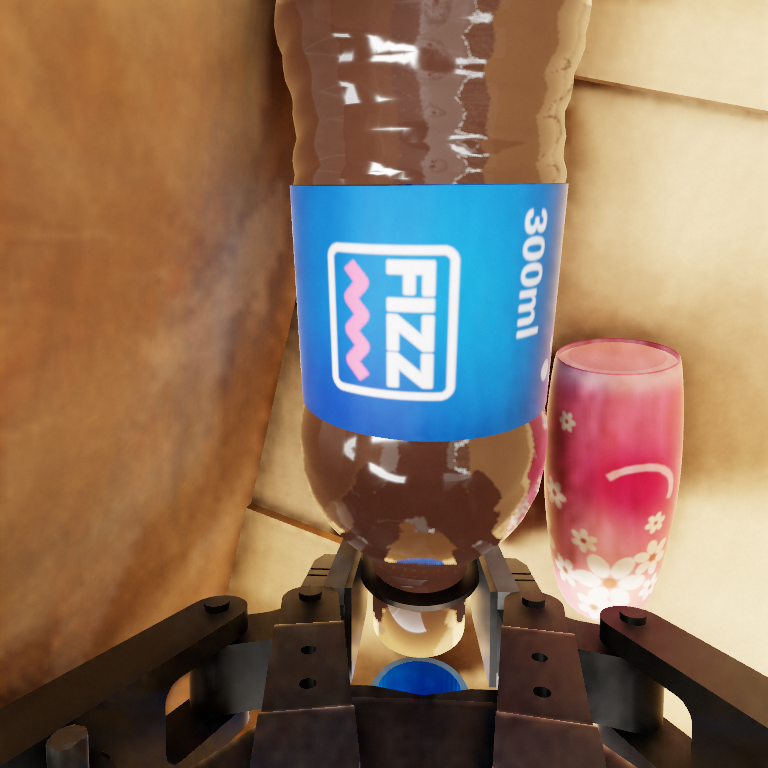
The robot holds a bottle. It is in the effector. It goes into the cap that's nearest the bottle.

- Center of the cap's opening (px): (419, 695)
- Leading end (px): (418, 621)
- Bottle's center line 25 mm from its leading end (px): (420, 545)
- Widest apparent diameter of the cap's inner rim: 87 px
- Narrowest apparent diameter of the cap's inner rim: 71 px
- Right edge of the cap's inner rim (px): (463, 696)
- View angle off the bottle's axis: 47°
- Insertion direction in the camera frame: [0.02, 0.95, 0.30]
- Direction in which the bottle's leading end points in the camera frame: [0.01, 0.94, 0.35]
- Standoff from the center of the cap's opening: 28.7 mm
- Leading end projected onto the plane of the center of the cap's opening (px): (418, 701)
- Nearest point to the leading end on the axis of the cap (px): (419, 615)
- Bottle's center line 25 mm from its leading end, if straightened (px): (418, 542)
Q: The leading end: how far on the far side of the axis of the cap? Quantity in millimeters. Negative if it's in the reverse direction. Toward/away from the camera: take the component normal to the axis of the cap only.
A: -2.4
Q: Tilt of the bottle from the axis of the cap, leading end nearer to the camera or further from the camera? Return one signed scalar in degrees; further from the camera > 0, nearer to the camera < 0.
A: 3
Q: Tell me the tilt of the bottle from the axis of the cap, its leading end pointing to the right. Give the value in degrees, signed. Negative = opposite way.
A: -1
